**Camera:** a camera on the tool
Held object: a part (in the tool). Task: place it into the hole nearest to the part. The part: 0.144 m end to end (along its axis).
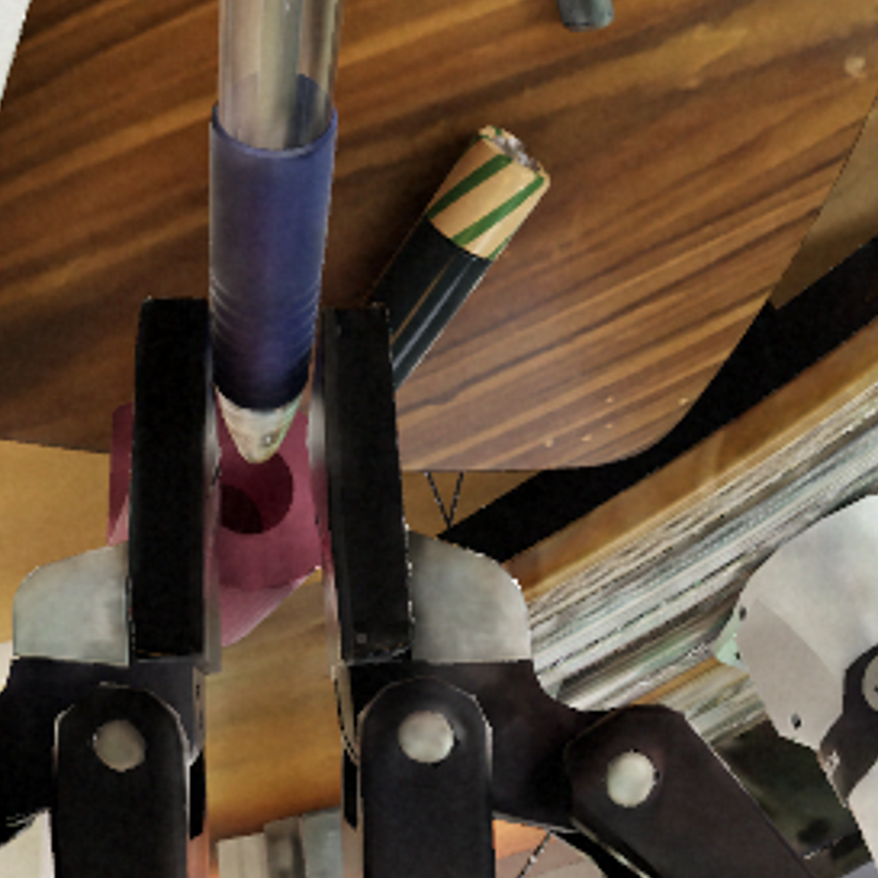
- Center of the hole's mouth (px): (247, 486)
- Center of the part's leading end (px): (257, 450)
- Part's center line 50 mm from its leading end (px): (270, 172)
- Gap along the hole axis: 0.4 cm
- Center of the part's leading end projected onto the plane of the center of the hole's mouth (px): (250, 462)

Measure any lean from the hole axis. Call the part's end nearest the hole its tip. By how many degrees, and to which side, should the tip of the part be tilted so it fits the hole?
12.6° to the left

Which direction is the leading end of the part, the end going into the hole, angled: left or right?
right

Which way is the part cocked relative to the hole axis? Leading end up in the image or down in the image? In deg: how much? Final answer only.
Down, 5.7°

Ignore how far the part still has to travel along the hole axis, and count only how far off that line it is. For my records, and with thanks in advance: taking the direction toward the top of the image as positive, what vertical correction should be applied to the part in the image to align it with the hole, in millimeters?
-3 mm

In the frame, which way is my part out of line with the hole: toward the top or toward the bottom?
top
